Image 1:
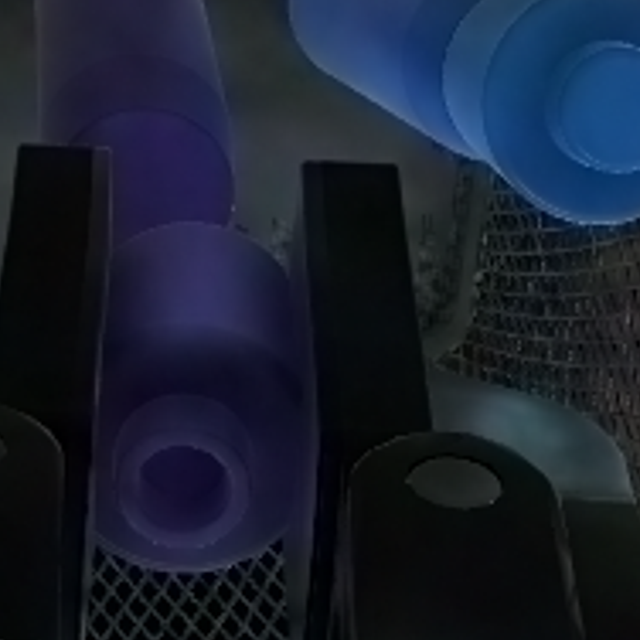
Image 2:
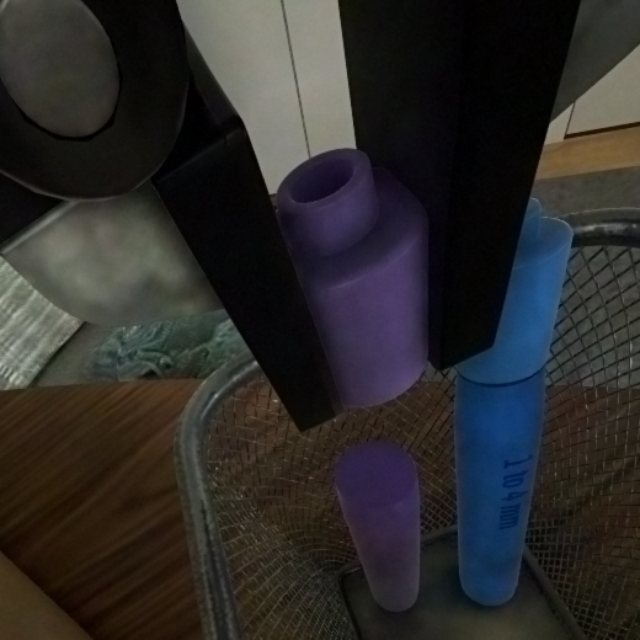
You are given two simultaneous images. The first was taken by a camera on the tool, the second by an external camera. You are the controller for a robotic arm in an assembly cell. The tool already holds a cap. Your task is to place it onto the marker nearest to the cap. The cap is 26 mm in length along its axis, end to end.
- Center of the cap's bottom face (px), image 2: [368, 363]
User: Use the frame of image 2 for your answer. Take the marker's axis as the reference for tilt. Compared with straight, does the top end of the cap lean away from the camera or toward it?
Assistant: toward
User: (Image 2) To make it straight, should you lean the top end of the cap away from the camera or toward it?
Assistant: away
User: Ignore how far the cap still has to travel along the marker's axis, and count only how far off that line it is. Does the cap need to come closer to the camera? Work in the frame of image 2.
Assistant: Yes.
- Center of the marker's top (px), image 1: [141, 197]
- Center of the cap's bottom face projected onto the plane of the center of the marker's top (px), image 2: [378, 463]
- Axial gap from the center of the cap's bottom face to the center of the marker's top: 28.2 mm
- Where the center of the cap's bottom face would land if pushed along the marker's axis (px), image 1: [162, 180]
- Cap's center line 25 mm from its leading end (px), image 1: [185, 481]
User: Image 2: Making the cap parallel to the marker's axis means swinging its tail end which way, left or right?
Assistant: Right
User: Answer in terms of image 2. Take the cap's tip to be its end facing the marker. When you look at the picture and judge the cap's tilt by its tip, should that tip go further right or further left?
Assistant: The tip should go further left.
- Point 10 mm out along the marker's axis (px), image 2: [370, 445]
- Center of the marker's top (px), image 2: [374, 473]
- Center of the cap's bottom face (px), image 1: [191, 318]
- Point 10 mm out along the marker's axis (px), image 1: [150, 243]
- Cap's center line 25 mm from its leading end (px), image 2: [324, 187]
